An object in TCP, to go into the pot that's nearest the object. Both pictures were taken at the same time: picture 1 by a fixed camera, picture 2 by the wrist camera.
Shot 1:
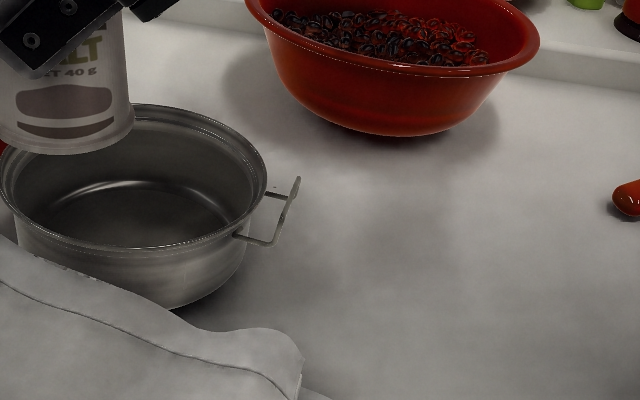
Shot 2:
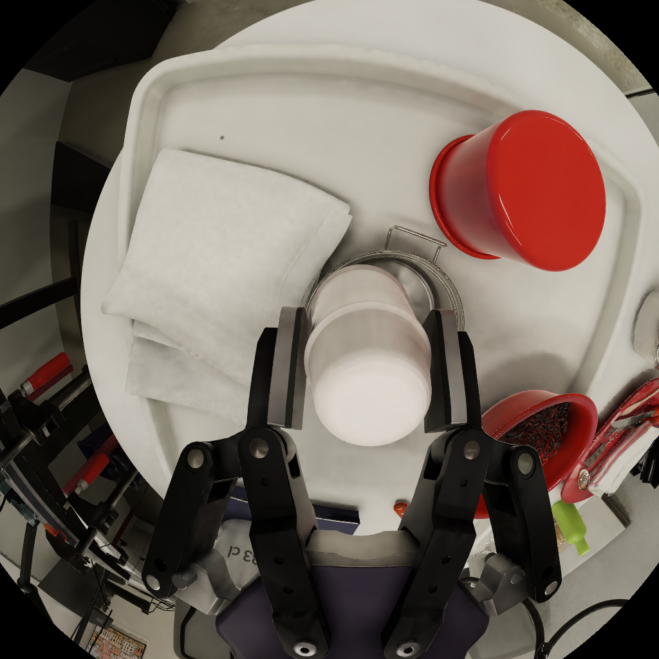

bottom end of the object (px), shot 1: x=64, y=119
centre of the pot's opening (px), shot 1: x=137, y=166
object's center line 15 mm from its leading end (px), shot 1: x=61, y=78
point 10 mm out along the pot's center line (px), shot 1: x=137, y=143
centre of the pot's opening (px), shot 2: x=386, y=334
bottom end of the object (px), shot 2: x=361, y=313
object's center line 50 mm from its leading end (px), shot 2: x=368, y=366
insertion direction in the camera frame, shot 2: [0.06, -0.37, 0.93]
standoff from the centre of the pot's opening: 28 mm
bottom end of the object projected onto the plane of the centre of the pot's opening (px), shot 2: x=358, y=297
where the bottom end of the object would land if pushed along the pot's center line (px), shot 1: x=68, y=187

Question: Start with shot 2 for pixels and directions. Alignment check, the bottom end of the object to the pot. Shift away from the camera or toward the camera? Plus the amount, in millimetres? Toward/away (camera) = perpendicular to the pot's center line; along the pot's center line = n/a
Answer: away, 26 mm

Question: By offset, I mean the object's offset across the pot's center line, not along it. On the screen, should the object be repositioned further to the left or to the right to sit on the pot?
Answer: It should be repositioned further to the right.

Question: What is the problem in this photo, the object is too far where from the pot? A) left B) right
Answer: A
